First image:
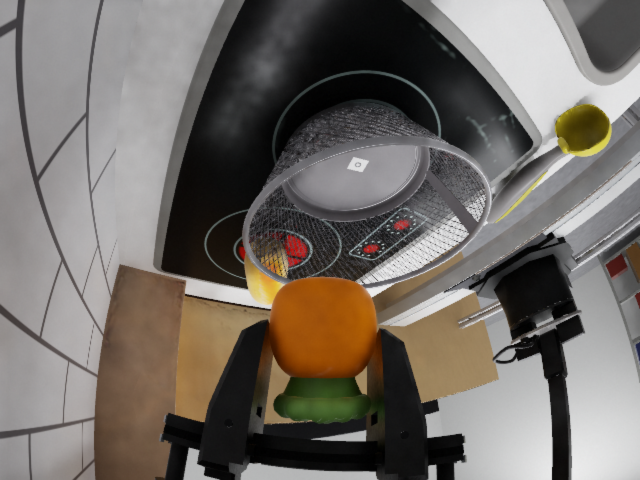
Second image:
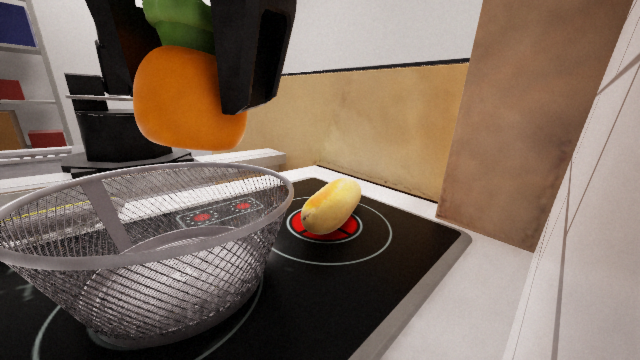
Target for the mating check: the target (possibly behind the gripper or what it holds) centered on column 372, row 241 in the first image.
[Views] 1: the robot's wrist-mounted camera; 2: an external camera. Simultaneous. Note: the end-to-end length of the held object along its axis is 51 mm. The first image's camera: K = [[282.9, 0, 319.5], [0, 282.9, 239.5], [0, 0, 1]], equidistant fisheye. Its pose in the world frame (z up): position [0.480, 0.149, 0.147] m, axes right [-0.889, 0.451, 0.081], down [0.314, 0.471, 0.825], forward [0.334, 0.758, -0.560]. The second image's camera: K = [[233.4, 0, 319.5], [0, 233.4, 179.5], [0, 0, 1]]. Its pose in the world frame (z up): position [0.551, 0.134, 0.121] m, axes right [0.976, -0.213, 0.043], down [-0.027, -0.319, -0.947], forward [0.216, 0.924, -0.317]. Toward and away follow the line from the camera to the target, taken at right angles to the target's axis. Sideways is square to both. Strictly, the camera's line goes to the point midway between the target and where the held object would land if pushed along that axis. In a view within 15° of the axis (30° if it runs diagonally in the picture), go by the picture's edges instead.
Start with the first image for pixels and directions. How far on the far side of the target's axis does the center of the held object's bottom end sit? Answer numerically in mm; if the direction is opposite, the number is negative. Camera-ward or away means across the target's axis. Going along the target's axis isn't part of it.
-16
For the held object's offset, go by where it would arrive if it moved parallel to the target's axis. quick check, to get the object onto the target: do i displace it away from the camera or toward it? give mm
away from the camera, 16 mm
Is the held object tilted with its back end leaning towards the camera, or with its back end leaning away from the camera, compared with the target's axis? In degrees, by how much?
7° away
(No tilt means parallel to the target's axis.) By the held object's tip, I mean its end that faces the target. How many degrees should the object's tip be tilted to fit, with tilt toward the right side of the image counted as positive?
-6°
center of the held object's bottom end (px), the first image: (323, 287)
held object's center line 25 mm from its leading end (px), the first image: (322, 351)
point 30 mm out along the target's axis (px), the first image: (384, 299)
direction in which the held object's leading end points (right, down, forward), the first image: [0.01, -0.90, 0.44]
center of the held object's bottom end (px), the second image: (194, 145)
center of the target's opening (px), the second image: (174, 188)
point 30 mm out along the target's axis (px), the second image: (165, 131)
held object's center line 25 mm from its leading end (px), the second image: (197, 83)
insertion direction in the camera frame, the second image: [-0.04, 0.95, 0.32]
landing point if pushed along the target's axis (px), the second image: (201, 204)
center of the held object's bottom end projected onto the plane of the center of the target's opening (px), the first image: (317, 231)
